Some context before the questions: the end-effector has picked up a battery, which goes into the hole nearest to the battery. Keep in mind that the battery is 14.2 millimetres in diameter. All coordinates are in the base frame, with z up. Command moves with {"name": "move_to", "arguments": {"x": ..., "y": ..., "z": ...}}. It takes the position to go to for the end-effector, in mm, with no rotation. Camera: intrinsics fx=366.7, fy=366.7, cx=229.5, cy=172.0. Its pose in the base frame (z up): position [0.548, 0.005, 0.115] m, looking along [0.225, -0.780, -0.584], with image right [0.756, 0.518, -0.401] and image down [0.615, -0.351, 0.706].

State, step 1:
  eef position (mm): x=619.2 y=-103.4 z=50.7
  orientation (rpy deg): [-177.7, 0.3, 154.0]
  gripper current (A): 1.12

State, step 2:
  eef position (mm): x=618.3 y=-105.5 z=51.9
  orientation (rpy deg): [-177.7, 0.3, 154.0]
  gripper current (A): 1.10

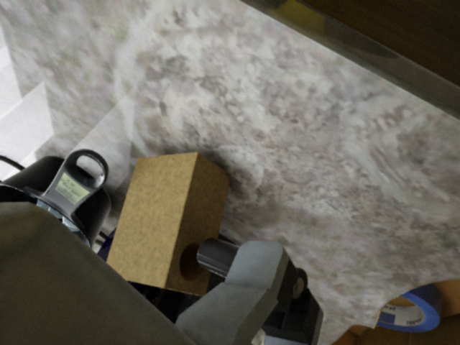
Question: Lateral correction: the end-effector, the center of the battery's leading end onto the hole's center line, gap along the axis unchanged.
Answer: {"name": "move_to", "arguments": {"x": 620.3, "y": -106.5, "z": 56.7}}

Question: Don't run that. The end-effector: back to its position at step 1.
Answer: {"name": "move_to", "arguments": {"x": 619.2, "y": -103.4, "z": 50.7}}
